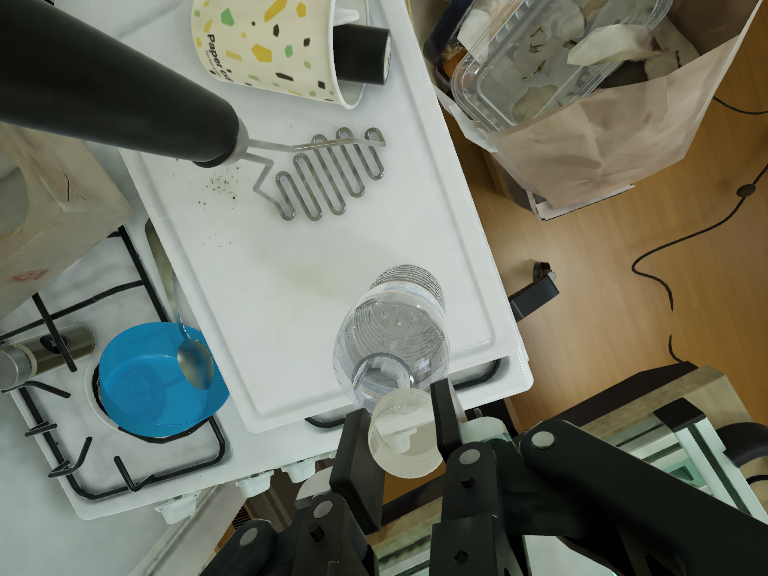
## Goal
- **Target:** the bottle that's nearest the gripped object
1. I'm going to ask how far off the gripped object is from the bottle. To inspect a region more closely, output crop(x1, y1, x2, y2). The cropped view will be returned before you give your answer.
crop(300, 290, 500, 490)
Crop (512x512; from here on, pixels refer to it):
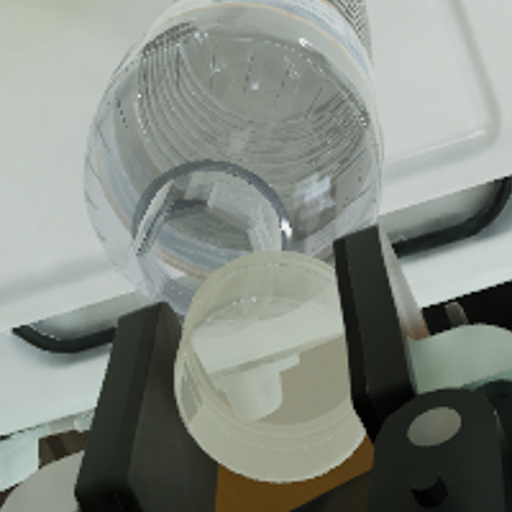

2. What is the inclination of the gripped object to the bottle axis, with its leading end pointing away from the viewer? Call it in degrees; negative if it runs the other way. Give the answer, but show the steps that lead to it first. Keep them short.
Leading end at [279, 342]
10 mm back along its center line: [275, 378]
If it were straight, that would be at [274, 382]
The difference has a component of 4.2 px toward the viewer
At about 6.81 px/mm, that's 4.2 / 6.81 = 0.6 mm
Its tail end leans asin(0.6 / 10) = 3° that way, so its leading end points away from the viewer
=> 3

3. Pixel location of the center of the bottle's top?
[202, 266]

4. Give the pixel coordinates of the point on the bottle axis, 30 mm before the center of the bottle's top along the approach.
[173, 366]

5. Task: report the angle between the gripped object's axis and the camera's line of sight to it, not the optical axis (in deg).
27

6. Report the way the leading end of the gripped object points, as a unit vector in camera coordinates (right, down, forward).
[0.12, -0.12, 0.99]

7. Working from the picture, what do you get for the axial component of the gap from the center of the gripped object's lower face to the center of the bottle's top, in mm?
20.4

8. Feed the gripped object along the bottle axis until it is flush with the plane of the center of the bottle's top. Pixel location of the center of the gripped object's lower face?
[286, 276]

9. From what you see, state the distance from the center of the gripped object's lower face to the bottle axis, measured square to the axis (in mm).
13.8
